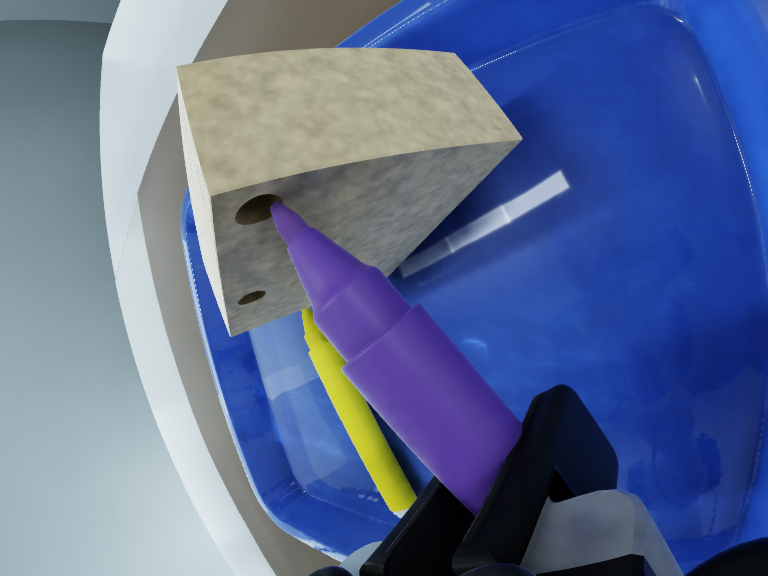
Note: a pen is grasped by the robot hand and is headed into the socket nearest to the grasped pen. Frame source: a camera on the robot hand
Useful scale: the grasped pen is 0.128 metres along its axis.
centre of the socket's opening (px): (259, 210)

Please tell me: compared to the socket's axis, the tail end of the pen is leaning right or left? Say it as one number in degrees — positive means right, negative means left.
14

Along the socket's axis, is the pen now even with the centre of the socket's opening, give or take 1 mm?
yes
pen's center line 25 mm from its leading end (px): (370, 321)

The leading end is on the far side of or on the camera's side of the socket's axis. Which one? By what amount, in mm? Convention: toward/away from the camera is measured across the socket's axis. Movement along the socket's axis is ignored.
0.5 mm to the camera's side

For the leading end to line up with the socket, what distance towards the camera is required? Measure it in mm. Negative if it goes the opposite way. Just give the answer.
-0.5
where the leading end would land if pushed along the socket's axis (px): (272, 202)

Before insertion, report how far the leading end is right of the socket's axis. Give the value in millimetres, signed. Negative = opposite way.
2.5
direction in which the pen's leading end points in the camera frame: [-0.65, -0.76, 0.10]
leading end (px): (273, 203)
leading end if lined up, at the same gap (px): (259, 211)
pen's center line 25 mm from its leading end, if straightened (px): (335, 343)
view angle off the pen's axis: 63°
